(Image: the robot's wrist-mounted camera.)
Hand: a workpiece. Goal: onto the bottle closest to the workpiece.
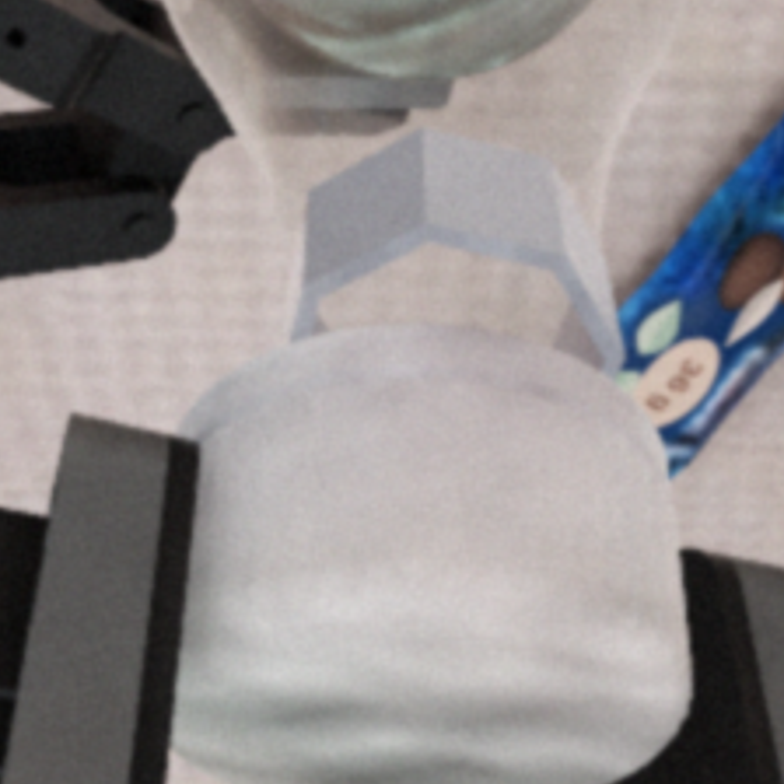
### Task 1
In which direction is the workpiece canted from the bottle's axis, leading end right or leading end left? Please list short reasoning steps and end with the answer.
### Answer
Leading end at (419, 490)
10 mm back along its center line: (418, 627)
If it were straight, that would be at (422, 605)
The difference has a component of 5.3 px left
At about 16.87 px/mm, that's 5.3 / 16.87 = 0.3 mm
Its rear end leans asin(0.3 / 10) = 2° that way, so its leading end points right
Answer: right
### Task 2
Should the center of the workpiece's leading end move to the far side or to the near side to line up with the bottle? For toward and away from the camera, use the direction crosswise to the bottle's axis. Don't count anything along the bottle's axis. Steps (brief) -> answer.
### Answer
Leading end at (419, 490), bottle at (449, 378)
Gap along the axis ≈ 17.2 mm
Pushed straight on, it lands at (415, 331)
Its miss has a component of 48.1 px to the near side
Scale that way ≈ 11.17 px/mm
Offset = 48.1 / 11.17 = 4.3 mm
Answer: far side
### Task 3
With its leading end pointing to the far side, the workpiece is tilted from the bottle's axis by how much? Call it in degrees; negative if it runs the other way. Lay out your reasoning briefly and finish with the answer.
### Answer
Leading end at (419, 490)
10 mm back along its center line: (418, 627)
If it were straight, that would be at (422, 605)
The difference has a component of 25.4 px to the far side
At about 11.41 px/mm, that's 25.4 / 11.41 = 2.2 mm
Its rear end leans asin(2.2 / 10) = 13° that way, so its leading end points to the near side
Answer: -13
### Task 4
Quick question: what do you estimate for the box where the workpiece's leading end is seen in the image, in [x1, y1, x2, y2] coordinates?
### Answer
[169, 322, 667, 612]
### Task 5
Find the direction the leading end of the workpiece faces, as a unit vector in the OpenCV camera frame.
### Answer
[-0.01, -0.87, 0.49]
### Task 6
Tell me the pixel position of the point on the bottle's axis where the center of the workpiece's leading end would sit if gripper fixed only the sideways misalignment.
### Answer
(457, 538)
